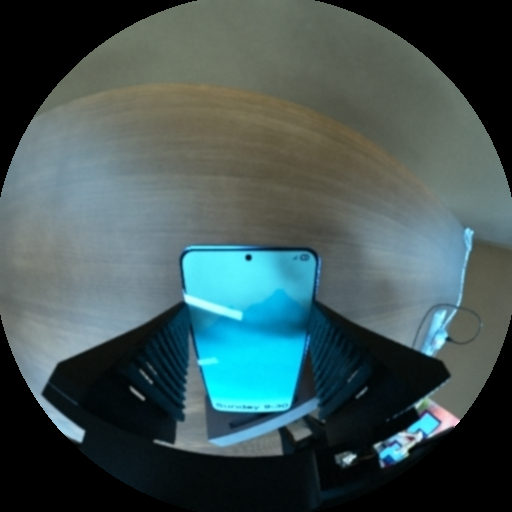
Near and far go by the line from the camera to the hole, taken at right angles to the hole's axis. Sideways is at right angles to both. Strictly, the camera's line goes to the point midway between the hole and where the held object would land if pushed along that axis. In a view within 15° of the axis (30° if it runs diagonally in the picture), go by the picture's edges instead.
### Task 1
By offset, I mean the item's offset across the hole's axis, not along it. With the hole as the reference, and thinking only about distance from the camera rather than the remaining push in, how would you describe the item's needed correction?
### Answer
Closer to the camera
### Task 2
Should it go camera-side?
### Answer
Yes.
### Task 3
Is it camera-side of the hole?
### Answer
No.
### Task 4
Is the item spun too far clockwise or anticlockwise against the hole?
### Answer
clockwise
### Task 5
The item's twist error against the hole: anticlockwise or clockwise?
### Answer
The twist error is clockwise.
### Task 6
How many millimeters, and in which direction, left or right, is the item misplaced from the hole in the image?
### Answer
3 mm, left
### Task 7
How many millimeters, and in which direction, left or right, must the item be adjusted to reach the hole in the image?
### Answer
3 mm, right
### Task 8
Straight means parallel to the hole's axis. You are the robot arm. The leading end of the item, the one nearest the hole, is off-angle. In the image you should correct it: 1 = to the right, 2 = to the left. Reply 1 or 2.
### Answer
1
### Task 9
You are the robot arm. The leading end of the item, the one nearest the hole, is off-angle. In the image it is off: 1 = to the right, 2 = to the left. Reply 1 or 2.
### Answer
2
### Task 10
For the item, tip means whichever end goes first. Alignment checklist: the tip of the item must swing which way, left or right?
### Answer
right
